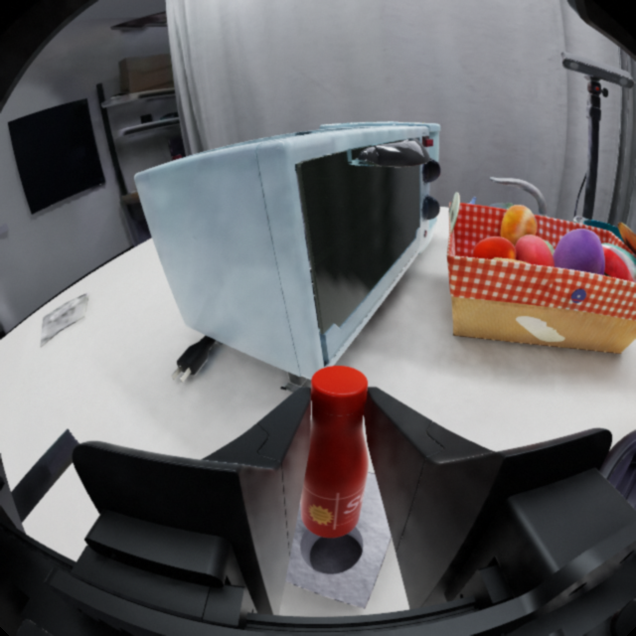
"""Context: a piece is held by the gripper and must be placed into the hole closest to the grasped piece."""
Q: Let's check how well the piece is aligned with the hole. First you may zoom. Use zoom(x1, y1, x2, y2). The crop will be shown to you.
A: zoom(150, 336, 450, 636)
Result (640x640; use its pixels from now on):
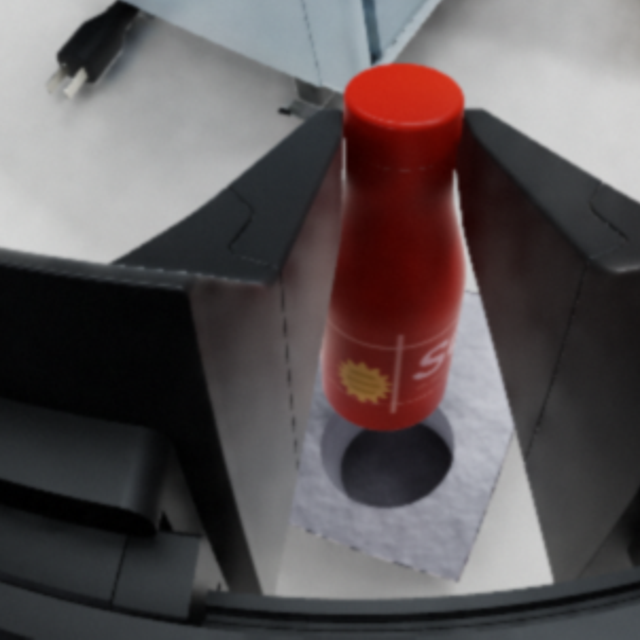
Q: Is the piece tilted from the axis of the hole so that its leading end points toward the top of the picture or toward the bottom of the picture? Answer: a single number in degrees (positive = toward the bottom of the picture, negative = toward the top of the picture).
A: 15.5
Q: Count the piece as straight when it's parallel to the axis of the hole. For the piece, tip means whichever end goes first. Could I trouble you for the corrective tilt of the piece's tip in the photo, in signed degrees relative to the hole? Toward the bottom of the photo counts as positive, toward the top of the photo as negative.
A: -15.5°
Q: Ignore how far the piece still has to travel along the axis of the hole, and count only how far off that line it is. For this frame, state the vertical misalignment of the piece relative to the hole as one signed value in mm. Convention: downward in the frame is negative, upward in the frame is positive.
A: +14.6 mm
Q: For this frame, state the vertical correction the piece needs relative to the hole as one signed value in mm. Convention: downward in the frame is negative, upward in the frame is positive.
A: -14.6 mm
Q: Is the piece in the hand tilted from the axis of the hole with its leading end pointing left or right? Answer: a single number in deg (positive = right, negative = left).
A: -7.4
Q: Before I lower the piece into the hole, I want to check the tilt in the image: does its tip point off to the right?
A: No
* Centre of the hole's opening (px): [387, 446]
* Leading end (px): [384, 384]
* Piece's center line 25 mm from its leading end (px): [389, 320]
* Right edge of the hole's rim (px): [454, 442]
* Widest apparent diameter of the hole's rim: 134 px
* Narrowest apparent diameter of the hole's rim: 119 px
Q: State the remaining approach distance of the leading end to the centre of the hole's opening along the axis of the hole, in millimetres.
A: Hard to tell when looking along the axis: probably 0 to 14 mm. A look from the side would settle it.
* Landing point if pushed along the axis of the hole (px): [385, 389]
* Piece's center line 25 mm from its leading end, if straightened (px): [373, 349]
